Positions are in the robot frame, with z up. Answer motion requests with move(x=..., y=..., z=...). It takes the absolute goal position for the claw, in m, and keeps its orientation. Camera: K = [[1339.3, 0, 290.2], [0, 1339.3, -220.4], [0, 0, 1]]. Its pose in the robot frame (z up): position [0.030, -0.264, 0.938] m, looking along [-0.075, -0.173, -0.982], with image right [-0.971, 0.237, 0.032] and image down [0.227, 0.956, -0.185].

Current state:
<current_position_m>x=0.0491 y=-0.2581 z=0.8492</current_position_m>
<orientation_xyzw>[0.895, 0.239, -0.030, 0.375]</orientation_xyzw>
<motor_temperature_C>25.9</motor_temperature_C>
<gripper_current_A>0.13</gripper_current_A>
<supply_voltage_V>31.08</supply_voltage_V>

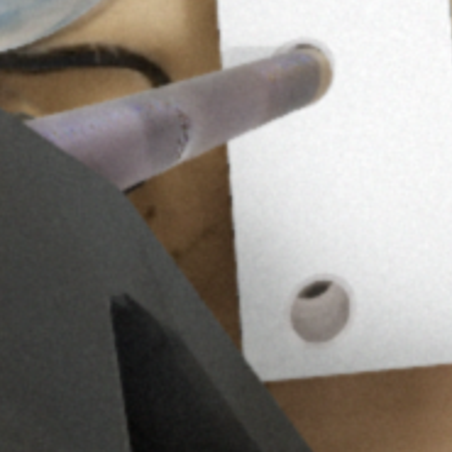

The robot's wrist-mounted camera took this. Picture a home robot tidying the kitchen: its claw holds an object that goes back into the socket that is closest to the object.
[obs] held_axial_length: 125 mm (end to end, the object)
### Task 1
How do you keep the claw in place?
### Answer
move(x=0.0491, y=-0.2581, z=0.8492)
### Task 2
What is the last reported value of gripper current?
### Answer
0.13 A
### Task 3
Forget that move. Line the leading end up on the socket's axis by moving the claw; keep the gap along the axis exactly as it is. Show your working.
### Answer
Now at x=0.0491 y=-0.2581 z=0.8492
Move by x=0.0002 y=0.0001 z=0.0000
x: 0.0491 + 0.0002 = 0.0493
y: -0.2581 + 0.0001 = -0.2580
z: 0.8492 + 0.0000 = 0.8492
So: move(x=0.0493, y=-0.2580, z=0.8492)
